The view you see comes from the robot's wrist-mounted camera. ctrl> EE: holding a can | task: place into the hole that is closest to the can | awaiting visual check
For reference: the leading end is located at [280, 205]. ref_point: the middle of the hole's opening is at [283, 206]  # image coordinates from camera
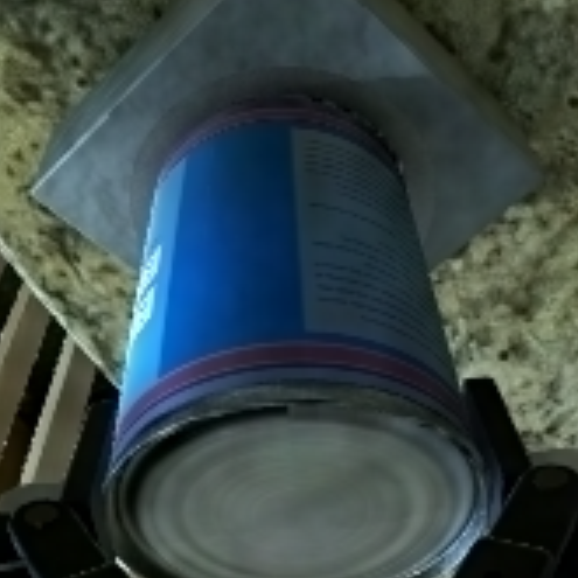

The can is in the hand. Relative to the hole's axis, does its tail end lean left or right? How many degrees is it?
1° left

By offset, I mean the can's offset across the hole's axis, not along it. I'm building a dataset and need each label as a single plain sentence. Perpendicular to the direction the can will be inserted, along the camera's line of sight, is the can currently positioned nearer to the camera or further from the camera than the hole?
It is positioned nearer to the camera.

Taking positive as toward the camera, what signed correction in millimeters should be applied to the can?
-4 mm

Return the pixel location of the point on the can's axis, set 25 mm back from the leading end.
[282, 256]

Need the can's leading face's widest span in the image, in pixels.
246

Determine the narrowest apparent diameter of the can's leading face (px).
204

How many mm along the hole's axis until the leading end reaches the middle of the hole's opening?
5 mm

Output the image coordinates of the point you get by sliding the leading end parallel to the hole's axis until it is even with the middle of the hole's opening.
[280, 196]

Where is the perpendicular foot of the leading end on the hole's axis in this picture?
[284, 215]

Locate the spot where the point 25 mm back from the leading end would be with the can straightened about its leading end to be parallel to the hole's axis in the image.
[283, 257]
